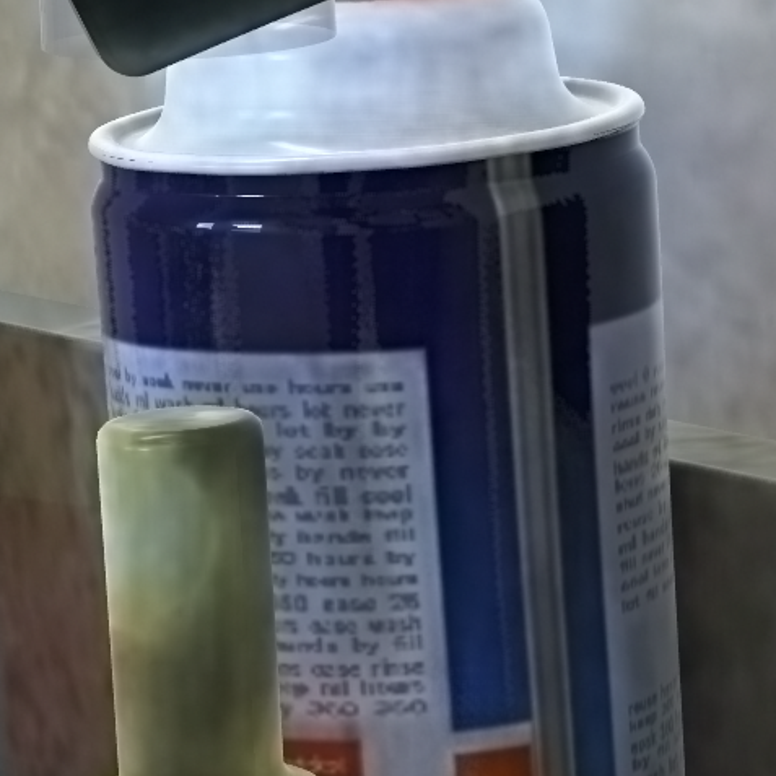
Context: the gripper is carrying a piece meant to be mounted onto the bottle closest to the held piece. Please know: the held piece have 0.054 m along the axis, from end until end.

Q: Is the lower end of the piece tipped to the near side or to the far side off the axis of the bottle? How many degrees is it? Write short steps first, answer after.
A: If it were straight, the piece would be seen about 84° from end-on
It's seen about 83° from end-on
Its upper end leans 84 - 83 = 1° to the near side, so its lower end points to the far side
Answer: Far side, 1°

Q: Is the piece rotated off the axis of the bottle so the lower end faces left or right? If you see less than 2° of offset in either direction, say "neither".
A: neither

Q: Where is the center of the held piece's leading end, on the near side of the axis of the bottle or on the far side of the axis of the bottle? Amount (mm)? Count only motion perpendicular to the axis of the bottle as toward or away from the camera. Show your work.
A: Lower end at [189, 41], bottle at [178, 418]
Gap along the axis ≈ 26.7 mm
Pushed straight on, it lands at [217, 406]
Its miss has a component of 8.3 px to the far side
Scale that way ≈ 2.55 px/mm
Offset = 8.3 / 2.55 = 3.3 mm
Answer: Far side, 3.3 mm

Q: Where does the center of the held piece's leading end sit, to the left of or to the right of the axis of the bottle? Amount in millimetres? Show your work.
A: Lower end at [189, 41], bottle at [178, 418]
Gap along the axis ≈ 26.7 mm
Pushed straight on, it lands at [217, 406]
Its miss has a component of 39.3 px right
Scale that way ≈ 13.9 px/mm
Offset = 39.3 / 13.9 = 2.8 mm
Answer: Right, 2.8 mm
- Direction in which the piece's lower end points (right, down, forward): [0.04, 0.98, 0.21]
